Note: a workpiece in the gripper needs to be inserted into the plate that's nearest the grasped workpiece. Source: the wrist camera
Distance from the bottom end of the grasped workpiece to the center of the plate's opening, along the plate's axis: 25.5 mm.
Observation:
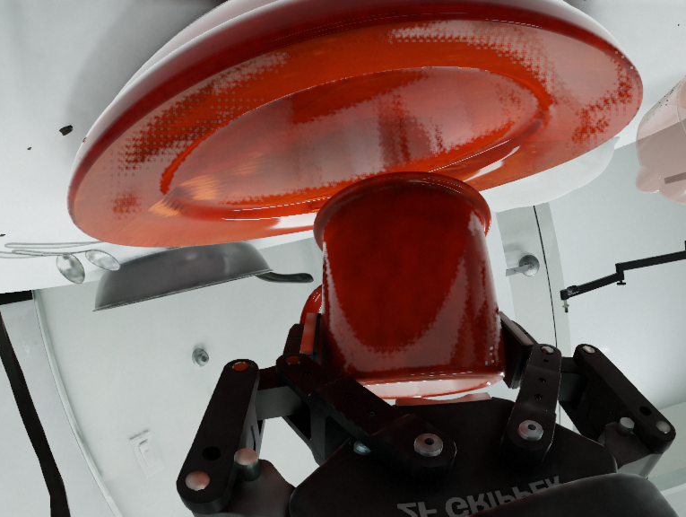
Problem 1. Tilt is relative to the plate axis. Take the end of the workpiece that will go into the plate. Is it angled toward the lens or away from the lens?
Away from the lens
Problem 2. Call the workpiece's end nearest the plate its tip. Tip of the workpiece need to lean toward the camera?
Yes
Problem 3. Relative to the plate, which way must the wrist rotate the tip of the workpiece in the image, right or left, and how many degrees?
Left, 8 degrees
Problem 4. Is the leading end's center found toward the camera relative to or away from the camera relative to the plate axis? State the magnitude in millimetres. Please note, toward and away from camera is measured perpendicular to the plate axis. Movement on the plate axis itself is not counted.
Unclear from this view: probably between 11 mm away and 22 mm away. I'd look again from closer, or from another side.
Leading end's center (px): [402, 230]
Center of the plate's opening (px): [348, 188]
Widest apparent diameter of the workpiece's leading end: 177 px
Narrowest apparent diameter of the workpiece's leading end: 100 px
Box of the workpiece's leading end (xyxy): [313, 169, 489, 270]
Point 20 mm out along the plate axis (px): [357, 228]
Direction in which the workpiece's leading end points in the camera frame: [0.01, -0.88, 0.48]
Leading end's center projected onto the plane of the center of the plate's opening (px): [391, 183]
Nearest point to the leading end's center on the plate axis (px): [360, 239]
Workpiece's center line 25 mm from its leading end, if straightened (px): [413, 277]
